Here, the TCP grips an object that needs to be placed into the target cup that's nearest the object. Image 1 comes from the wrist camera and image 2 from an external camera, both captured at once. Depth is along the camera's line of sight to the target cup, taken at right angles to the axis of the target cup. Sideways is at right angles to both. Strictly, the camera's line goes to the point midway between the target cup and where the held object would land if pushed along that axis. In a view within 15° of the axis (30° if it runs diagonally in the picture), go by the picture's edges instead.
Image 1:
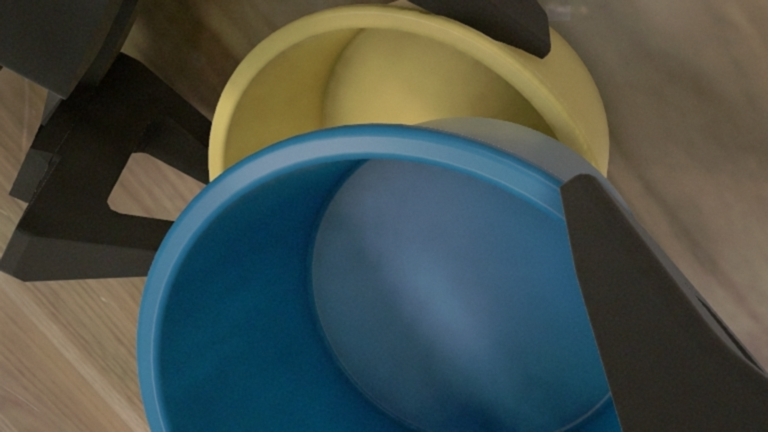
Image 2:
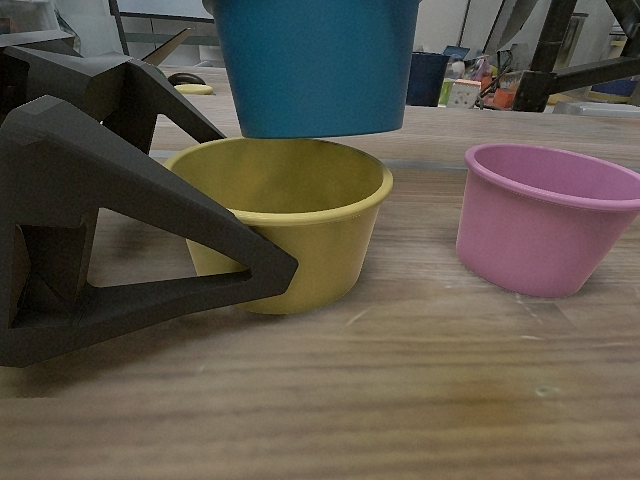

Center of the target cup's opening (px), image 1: (389, 223)
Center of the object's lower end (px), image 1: (471, 287)
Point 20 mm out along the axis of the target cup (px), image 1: (348, 274)
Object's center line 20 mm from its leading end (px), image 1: (445, 333)
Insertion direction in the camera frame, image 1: [0.40, -0.47, 0.79]
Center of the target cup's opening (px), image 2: (279, 165)
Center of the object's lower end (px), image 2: (321, 131)
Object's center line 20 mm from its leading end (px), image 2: (319, 80)
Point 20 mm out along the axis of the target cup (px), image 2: (279, 114)
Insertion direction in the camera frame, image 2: [-0.06, 0.85, 0.52]
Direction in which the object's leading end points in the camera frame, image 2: [0.05, 0.93, 0.35]
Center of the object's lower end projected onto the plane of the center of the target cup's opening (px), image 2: (320, 156)
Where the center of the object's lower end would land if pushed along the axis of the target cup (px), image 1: (487, 258)
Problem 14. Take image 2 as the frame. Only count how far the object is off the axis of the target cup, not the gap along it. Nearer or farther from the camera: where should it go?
nearer
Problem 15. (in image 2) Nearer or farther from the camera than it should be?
farther
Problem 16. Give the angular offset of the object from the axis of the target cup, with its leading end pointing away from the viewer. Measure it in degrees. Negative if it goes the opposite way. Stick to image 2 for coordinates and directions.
-11
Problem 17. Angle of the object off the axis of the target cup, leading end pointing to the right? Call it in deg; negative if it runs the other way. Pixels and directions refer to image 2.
6
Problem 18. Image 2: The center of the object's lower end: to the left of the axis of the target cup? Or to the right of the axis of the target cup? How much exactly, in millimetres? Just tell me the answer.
17 mm right
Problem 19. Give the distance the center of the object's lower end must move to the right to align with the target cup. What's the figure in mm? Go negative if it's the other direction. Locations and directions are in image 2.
-17
